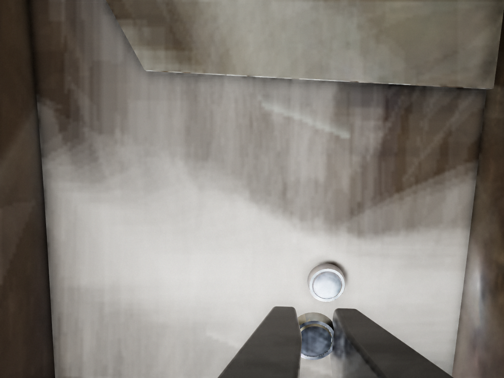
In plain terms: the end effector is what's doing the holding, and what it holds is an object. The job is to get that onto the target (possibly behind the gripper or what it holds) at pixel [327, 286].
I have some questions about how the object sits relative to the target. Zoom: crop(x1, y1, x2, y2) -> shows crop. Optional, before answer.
crop(210, 208, 380, 378)
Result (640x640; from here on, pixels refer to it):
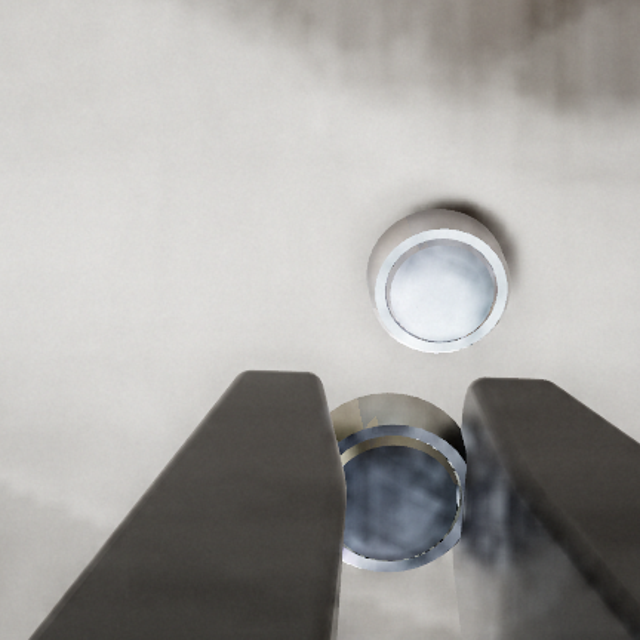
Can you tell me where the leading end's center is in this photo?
[384, 467]
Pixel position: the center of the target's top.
[442, 295]
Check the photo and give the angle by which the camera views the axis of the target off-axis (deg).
25
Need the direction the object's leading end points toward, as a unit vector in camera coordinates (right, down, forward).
[0.00, -0.28, 0.96]
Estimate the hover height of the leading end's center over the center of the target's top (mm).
24.5
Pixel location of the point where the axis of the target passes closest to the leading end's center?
[503, 492]
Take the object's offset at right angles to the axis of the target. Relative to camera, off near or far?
Near
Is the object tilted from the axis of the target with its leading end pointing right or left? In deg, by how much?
1 degree right
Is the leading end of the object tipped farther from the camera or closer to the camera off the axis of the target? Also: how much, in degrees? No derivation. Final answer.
2 degrees closer
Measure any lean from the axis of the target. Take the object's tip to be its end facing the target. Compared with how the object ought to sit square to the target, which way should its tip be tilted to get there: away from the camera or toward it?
Away from the camera
